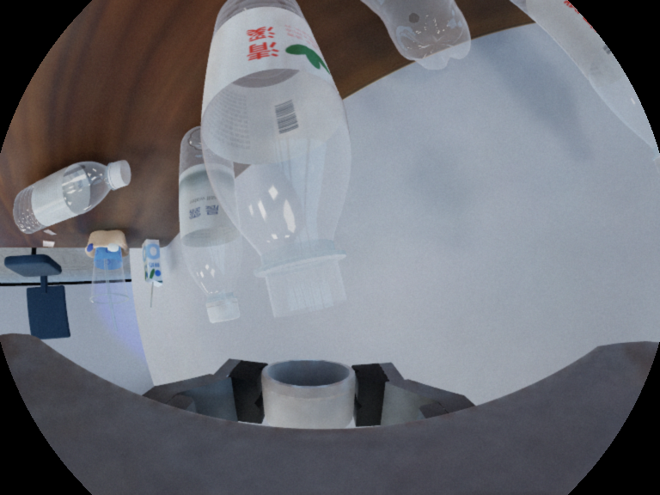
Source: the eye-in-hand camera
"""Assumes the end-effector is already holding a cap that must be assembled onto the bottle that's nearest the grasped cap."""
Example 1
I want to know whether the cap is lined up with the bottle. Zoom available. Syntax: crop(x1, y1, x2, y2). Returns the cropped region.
crop(120, 150, 410, 440)
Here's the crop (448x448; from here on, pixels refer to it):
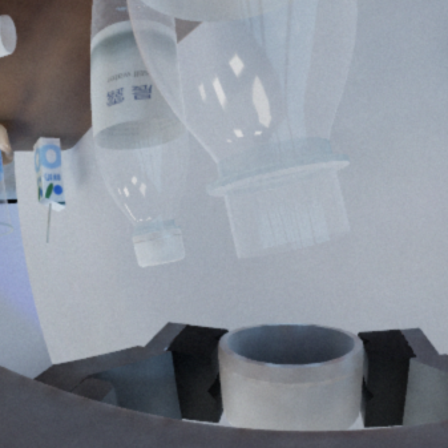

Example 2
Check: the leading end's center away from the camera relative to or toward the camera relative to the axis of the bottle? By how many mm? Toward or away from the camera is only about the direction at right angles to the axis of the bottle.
Can't tell exactly from this view: probably between 15.0 mm toward and 3.0 mm toward. A closer look or another angle would help.

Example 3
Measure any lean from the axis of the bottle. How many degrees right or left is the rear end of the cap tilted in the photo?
14° left.

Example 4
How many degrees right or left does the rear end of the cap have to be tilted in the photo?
14° right.

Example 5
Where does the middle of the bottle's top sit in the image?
(279, 182)

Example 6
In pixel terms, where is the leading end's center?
(290, 341)

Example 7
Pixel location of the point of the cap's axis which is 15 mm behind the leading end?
(291, 401)

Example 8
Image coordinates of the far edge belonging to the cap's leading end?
(288, 322)

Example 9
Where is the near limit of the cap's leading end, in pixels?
(295, 368)

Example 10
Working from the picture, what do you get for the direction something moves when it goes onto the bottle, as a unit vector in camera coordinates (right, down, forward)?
[-0.24, -0.96, 0.16]

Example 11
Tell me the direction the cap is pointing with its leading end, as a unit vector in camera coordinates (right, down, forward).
[0.01, -0.98, 0.20]

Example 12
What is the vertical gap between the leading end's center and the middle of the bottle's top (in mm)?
34.8 mm

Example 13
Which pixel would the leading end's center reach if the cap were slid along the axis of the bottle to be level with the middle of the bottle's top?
(252, 185)

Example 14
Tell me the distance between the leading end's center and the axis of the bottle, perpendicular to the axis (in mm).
7.9 mm
